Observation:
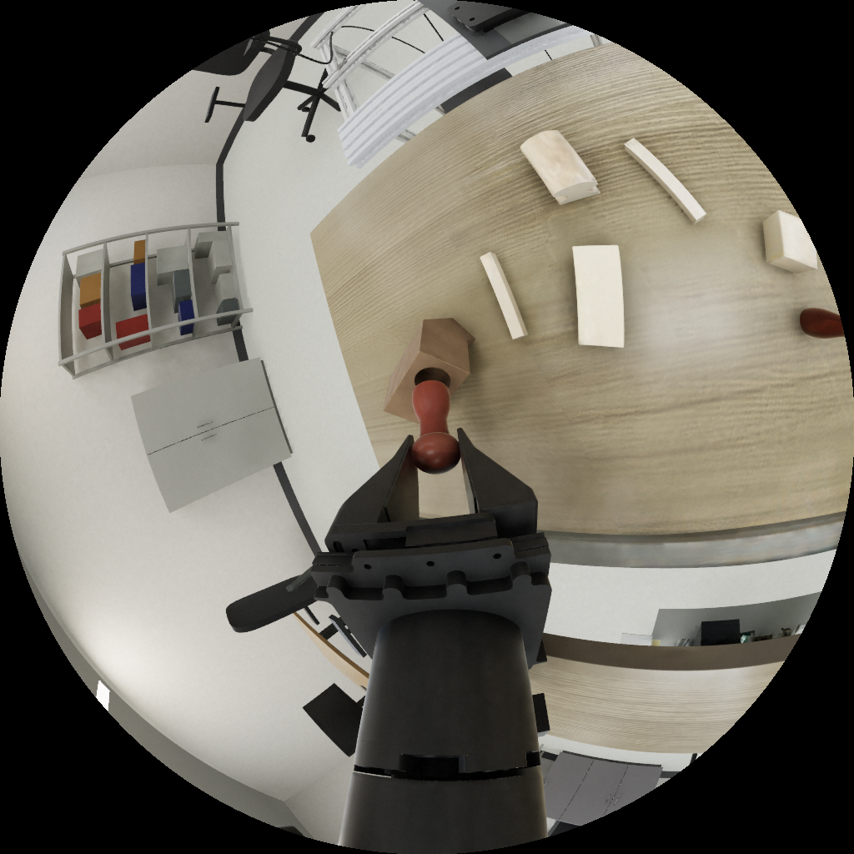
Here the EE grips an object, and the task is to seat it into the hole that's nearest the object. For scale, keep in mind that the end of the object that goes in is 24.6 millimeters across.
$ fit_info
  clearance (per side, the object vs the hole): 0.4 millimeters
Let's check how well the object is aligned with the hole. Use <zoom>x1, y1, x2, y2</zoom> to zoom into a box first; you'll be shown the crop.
<zoom>310, 350, 500, 540</zoom>
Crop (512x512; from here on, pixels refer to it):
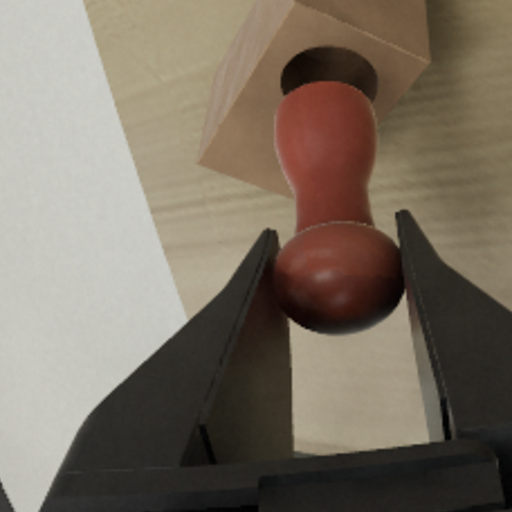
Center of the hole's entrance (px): (329, 84)
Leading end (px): (324, 116)
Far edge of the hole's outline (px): (327, 119)
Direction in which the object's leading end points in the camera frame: [-0.06, -0.77, 0.63]
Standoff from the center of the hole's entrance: 15.9 mm
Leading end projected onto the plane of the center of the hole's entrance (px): (326, 73)
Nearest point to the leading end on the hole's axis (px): (327, 127)
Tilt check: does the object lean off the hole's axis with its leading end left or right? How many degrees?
6° left
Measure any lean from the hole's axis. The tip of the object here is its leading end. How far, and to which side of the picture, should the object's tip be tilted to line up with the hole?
6° to the right
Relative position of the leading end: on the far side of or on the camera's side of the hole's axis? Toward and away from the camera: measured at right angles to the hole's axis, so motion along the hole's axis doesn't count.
Camera's side
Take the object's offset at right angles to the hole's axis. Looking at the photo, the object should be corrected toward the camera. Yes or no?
No
